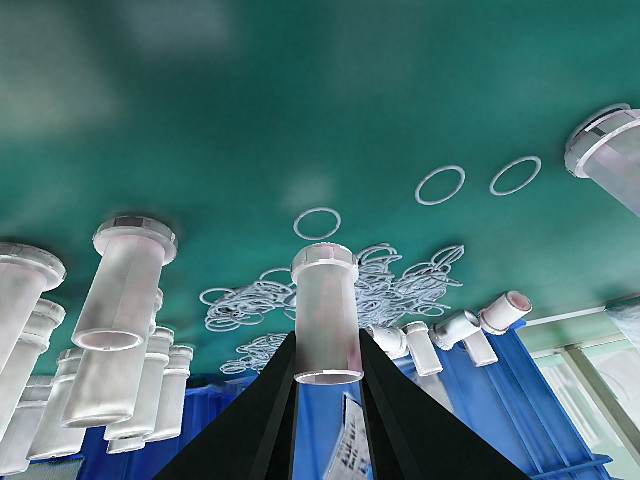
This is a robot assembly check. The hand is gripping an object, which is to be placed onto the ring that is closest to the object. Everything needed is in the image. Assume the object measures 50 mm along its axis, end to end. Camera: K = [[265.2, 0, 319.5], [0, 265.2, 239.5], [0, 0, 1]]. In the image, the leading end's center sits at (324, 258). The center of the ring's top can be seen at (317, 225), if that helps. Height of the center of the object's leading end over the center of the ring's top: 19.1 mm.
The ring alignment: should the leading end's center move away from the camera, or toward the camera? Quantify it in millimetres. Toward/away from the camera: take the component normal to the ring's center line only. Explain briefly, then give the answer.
Leading end at (324, 258), ring at (317, 225)
Gap along the axis ≈ 19.1 mm
Pushed straight on, it lands at (317, 227)
Its miss has a component of 2.1 px away from the camera
Scale that way ≈ 1.27 px/mm
Offset = 2.1 / 1.27 = 1.7 mm
So: Toward, 1.7 mm
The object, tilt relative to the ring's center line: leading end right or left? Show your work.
Leading end at (324, 258)
50 mm back along its center line: (328, 377)
If it were straight, that would be at (351, 374)
The difference has a component of 22.8 px left
At about 2.84 px/mm, that's 22.8 / 2.84 = 8.0 mm
Its tail end leans asin(8.0 / 50) = 9° that way, so its leading end points right
So: Right
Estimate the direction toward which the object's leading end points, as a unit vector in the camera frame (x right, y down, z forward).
[-0.02, -0.80, 0.60]
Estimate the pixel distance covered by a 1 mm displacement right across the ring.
2.0
